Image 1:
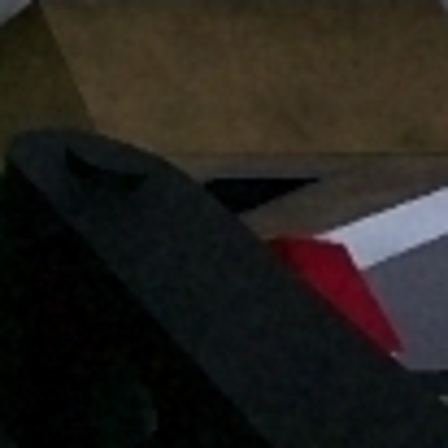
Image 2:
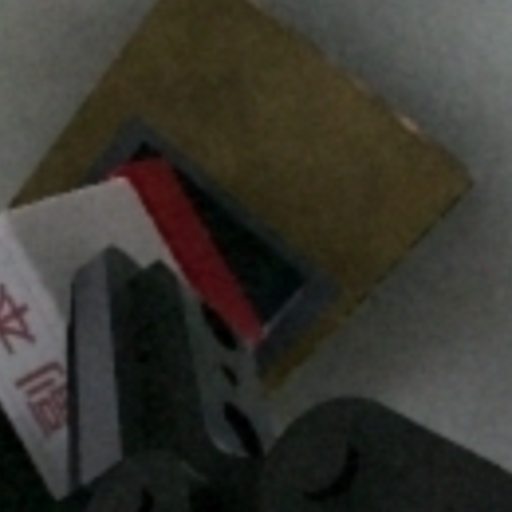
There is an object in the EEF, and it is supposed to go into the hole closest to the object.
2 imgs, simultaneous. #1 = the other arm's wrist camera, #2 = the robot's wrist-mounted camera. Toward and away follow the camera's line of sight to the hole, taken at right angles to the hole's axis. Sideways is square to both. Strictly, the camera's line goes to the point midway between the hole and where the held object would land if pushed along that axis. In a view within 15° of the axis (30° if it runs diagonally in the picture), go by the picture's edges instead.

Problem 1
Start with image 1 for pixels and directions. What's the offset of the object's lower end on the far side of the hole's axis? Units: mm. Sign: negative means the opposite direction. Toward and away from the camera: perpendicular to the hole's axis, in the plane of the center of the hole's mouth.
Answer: 0

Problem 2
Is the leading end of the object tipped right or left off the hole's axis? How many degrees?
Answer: left, 2°

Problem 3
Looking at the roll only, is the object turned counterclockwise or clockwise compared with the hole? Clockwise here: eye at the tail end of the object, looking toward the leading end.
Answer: clockwise
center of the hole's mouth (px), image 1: [202, 207]
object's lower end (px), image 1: [228, 263]
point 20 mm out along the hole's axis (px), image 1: [250, 307]
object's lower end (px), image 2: [173, 268]
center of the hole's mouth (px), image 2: [190, 255]
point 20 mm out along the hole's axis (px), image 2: [163, 276]
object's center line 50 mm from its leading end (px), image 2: [71, 332]
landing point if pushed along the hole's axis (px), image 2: [188, 256]
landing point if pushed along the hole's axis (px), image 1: [201, 207]

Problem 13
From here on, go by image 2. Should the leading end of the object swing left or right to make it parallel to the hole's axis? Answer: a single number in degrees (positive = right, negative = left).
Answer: -1
